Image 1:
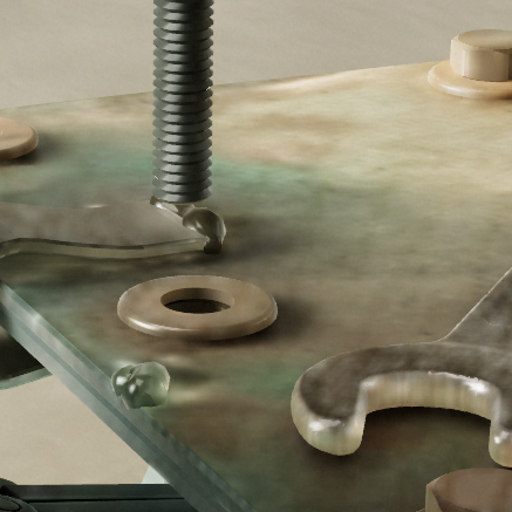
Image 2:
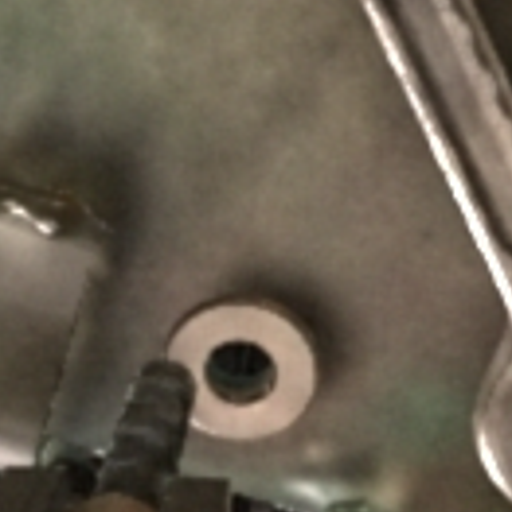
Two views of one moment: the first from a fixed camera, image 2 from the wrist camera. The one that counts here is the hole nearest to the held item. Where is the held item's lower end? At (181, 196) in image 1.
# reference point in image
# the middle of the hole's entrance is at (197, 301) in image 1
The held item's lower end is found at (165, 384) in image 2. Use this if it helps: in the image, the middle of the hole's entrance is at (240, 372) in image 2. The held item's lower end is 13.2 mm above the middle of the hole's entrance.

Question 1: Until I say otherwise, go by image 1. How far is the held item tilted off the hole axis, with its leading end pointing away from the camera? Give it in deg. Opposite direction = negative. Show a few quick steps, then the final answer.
Leading end at (181, 196)
20 mm back along its center line: (183, 70)
If it were straight, that would be at (184, 70)
The difference has a component of 0.8 px towards the camera
At about 1.85 px/mm, that's 0.8 / 1.85 = 0.4 mm
Its rear end leans asin(0.4 / 20) = 1° that way, so its leading end points away from the camera
Final answer: 1
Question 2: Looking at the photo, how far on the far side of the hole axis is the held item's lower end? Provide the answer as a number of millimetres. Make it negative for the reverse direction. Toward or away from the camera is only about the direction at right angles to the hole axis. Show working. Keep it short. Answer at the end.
Image 1: leading end at (181, 196), hole at (197, 301)
Image 2: leading end at (165, 384), hole at (240, 372)
Let g be the gap along the axis, d the offset away from image 1's camera, and s the offset to the right in image 1
s ≈ -2.6 mm
In image 1 it looks 15.7 mm out along the axis: 0.94 g + 0.35 d = 15.7
In image 2 it looks -9.7 mm across the axis (right is positive): -0.88 d + 0.48 s = -9.7
Solving: g = 13.1 mm, d = 9.6 mm
Final answer: 9.6
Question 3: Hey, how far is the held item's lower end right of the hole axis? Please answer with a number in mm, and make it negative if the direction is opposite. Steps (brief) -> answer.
Leading end at (181, 196), hole at (197, 301)
Gap along the axis ≈ 13.2 mm
Pushed straight in, it lands at (180, 279)
Its miss has a component of 17.2 px left
Scale that way ≈ 6.6 px/mm
Offset = 17.2 / 6.6 = 2.6 mm
Final answer: -2.6
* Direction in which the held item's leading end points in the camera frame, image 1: [0.01, 0.94, 0.35]
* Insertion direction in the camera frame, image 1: [0.00, 0.94, 0.33]
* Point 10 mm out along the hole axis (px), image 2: (232, 404)
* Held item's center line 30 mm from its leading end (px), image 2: (130, 502)
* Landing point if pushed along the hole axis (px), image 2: (179, 344)
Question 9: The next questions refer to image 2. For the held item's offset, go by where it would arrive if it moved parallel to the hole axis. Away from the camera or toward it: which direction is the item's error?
Toward the camera.
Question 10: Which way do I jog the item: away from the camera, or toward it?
away
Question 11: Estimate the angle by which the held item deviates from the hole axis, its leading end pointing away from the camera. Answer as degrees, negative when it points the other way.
-1
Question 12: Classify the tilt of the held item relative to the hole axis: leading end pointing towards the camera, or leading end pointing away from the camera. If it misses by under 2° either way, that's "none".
none
